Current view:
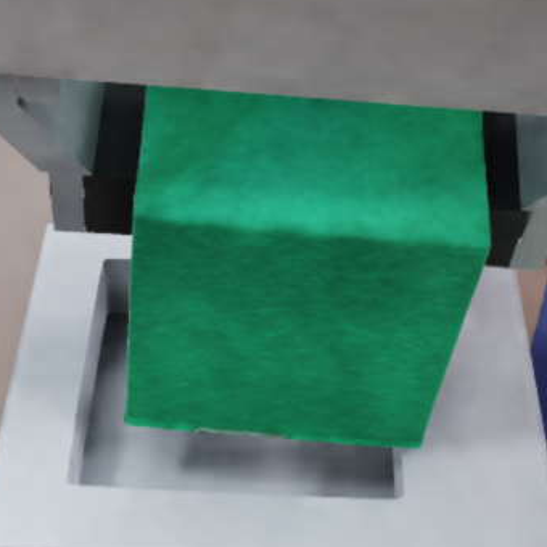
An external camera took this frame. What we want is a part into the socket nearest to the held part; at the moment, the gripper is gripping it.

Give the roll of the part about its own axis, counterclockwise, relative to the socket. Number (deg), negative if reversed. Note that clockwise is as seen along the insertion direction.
-0.3

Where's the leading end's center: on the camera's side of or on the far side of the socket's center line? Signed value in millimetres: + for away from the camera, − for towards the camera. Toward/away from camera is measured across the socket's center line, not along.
6.7

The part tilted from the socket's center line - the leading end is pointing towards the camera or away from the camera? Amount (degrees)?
13.2 degrees away

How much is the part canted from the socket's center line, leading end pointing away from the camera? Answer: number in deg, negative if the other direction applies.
13.2

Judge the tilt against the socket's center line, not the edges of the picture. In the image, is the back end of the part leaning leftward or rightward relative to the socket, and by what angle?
Rightward, 3.0°
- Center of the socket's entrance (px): (240, 367)
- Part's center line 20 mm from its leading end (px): (286, 228)
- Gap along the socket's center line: 8.0 mm
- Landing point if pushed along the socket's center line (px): (275, 341)
